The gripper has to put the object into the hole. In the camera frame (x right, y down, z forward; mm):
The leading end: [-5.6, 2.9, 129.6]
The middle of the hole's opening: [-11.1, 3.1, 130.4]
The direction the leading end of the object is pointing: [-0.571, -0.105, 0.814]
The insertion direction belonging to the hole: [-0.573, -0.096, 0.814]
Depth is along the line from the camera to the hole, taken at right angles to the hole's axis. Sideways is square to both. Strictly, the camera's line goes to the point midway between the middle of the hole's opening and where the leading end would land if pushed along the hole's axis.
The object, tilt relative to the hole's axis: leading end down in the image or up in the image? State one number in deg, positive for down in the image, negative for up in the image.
-1
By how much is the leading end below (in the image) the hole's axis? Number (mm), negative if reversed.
-1.4
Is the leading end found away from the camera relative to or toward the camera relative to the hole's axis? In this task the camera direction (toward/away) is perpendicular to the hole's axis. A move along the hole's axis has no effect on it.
away
